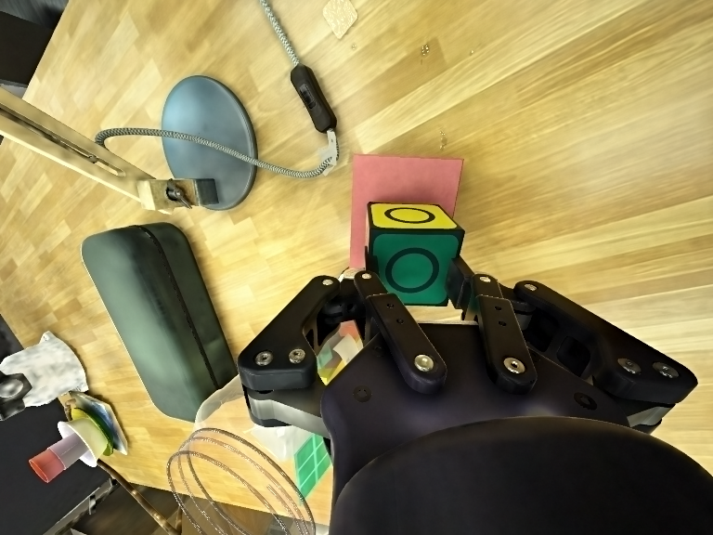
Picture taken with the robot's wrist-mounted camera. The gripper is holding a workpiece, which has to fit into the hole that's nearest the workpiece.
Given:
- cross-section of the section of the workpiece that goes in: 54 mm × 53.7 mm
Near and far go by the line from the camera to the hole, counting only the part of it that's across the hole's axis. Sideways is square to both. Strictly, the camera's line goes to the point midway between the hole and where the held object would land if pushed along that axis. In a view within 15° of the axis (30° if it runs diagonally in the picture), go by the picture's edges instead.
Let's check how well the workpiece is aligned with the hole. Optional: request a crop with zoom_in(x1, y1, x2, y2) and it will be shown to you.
zoom_in(330, 150, 470, 290)
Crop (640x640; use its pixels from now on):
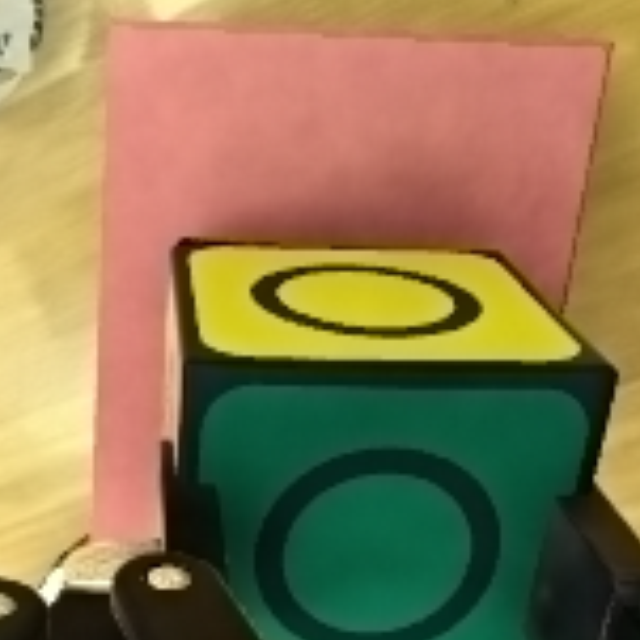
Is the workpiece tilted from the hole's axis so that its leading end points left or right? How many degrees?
0°
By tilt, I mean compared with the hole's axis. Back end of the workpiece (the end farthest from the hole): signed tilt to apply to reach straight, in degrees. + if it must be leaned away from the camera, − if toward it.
-8°
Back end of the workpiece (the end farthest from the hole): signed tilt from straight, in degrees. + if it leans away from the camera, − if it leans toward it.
8°
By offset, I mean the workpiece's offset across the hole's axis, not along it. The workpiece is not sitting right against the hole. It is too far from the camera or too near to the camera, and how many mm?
Too near to the camera, by 2.5 mm.
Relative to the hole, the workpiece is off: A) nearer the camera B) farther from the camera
A
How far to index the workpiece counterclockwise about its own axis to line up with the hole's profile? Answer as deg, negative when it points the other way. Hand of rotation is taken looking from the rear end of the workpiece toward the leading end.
-1
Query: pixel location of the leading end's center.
(319, 399)
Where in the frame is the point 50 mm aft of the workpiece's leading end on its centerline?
(370, 538)
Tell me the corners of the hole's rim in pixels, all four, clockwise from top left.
(175, 238), (503, 255), (455, 556), (157, 537)
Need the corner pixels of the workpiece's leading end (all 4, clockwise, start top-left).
(169, 241), (503, 248), (452, 537), (158, 531)
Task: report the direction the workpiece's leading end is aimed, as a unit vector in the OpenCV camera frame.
[0.01, -0.48, 0.88]
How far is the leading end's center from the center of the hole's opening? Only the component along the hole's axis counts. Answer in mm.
Hard to tell at this size: roughly 0 to 13 mm. A closer look would help.
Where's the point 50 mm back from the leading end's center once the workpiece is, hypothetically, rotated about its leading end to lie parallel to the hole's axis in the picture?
(352, 494)
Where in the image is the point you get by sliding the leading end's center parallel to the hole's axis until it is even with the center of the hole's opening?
(317, 391)
